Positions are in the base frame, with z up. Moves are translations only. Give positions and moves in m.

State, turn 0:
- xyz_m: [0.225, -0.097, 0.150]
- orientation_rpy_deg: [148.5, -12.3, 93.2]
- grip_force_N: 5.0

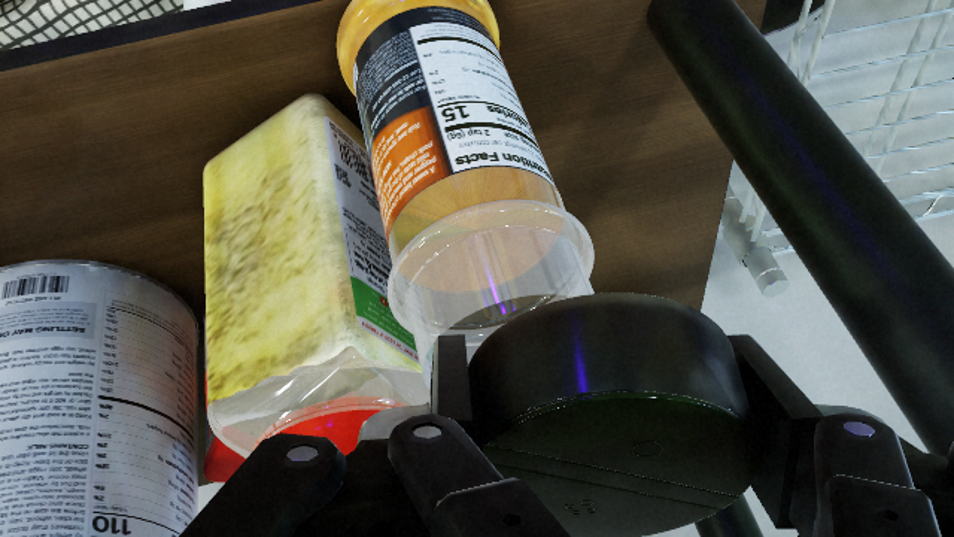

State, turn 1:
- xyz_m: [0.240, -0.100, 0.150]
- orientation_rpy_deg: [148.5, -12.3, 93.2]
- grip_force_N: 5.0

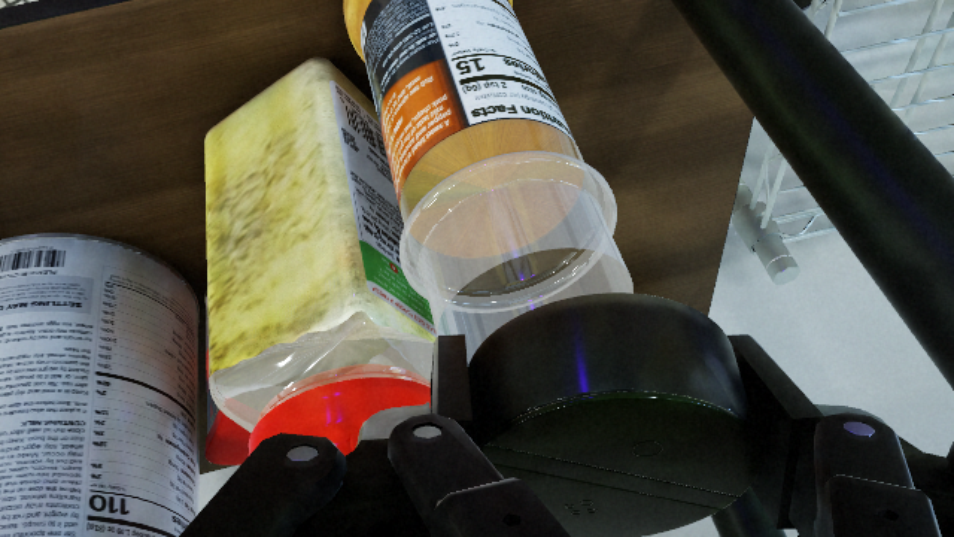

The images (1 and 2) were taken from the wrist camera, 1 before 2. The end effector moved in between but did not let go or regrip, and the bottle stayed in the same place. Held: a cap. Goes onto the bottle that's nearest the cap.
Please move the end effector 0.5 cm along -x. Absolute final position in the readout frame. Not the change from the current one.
[0.235, -0.100, 0.150]

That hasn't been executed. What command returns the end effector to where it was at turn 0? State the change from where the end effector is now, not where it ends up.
[-0.015, 0.003, 0.000]

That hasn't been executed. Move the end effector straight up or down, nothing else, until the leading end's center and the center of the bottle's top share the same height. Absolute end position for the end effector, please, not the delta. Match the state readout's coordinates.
[0.240, -0.100, 0.108]

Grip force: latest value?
5.0 N
